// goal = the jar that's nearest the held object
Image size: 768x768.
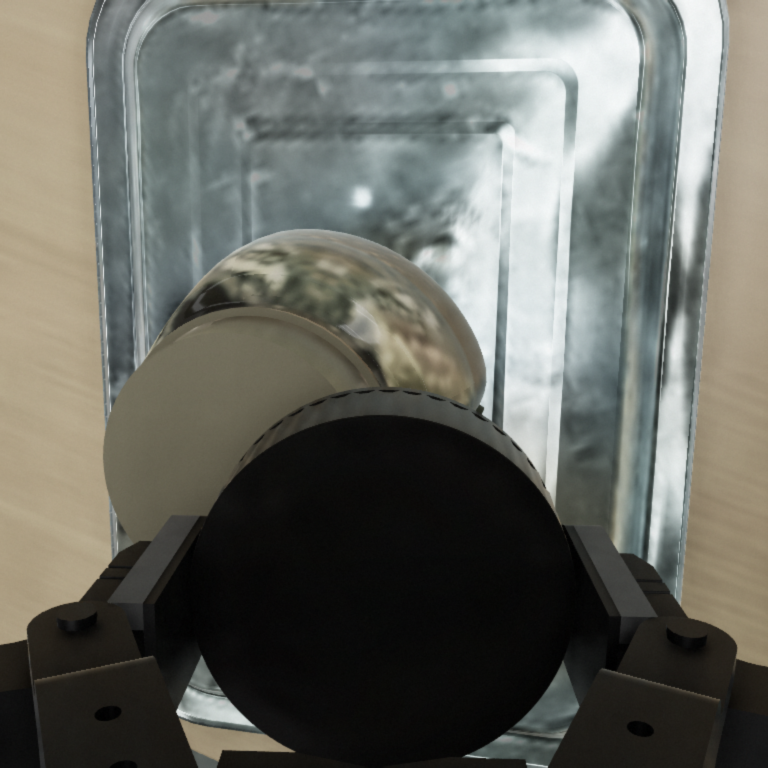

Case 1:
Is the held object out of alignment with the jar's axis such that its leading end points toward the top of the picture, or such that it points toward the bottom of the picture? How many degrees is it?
Up, 2 degrees

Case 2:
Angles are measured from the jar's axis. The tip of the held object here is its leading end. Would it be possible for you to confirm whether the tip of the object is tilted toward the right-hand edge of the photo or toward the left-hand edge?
It is tilted toward the left-hand edge.

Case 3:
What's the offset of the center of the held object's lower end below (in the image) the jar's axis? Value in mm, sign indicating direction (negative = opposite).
12

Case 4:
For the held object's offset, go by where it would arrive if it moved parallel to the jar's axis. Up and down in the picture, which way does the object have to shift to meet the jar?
Up

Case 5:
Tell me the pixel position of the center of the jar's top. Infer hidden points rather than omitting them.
(231, 471)

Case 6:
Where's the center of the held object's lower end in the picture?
(385, 554)

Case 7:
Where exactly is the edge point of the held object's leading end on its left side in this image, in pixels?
(213, 553)

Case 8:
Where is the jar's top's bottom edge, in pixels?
(236, 603)

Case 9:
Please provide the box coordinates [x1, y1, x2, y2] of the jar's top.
[102, 331, 369, 603]

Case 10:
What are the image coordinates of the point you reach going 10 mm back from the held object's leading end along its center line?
(384, 578)

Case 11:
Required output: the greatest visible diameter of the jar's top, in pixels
280 px

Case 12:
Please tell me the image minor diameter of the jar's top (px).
253 px

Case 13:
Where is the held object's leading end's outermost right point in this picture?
(558, 554)

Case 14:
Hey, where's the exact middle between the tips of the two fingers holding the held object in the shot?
(385, 574)

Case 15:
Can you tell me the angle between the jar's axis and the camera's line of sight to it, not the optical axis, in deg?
27 degrees

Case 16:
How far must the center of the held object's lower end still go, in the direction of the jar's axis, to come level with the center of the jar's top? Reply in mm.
7 mm

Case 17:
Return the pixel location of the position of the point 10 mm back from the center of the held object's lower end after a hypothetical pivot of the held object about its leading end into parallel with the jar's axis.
(373, 576)

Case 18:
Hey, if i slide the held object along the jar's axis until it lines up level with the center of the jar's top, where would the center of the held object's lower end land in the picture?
(392, 540)
